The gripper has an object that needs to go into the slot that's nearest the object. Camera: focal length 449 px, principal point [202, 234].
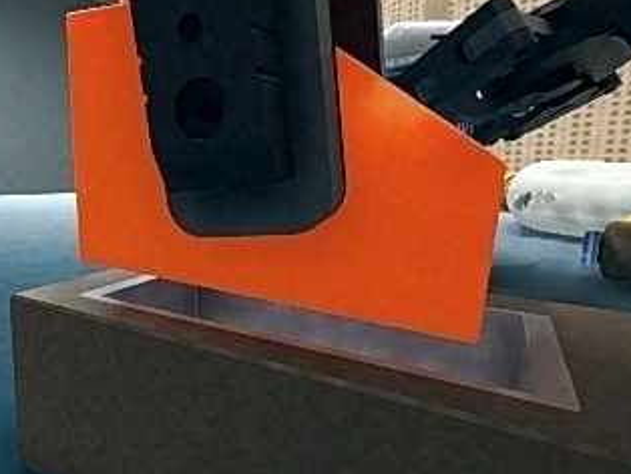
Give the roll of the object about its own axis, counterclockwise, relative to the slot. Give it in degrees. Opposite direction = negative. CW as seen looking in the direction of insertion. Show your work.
Across its bottom, its midline runs from [130, 244] to [476, 303]
Matched to the slot, that would run from [135, 243] to [476, 307]
So it's rolled about 3° counterclockwise
Answer: 3
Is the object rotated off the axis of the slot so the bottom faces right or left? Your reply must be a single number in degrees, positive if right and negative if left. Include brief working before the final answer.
Bottom at [270, 268]
10 mm back along its center line: [272, 211]
If it were straight, that would be at [272, 210]
The difference has a component of 1.0 px right
At about 6.01 px/mm, that's 1.0 / 6.01 = 0.2 mm
Its tail end leans asin(0.2 / 10) = 1° that way, so its bottom points left
Answer: -1
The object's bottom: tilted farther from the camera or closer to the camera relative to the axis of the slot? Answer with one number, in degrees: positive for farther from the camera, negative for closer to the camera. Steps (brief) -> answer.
If it were straight, the object would be seen about 77° from end-on
It's seen about 73° from end-on
Its tail end leans 77 - 73 = 4° closer to the camera, so its bottom points farther from the camera
Answer: 4
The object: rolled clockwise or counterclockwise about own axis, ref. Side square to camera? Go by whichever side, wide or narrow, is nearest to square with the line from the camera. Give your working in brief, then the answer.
Across its bottom, its midline runs from [130, 244] to [476, 303]
Square to the camera, that would run from [100, 258] to [461, 279]
So it's rolled about 21° clockwise
Answer: clockwise
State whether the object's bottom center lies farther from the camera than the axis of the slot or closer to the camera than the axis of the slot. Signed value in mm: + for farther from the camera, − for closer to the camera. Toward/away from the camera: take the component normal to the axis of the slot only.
2.1
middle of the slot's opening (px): [298, 304]
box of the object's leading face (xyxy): [77, 231, 478, 345]
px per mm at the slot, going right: 6.1
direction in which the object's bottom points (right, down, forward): [-0.01, 0.97, 0.23]
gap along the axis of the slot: 5.5 mm
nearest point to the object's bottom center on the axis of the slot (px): [300, 272]
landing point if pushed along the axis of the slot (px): [269, 299]
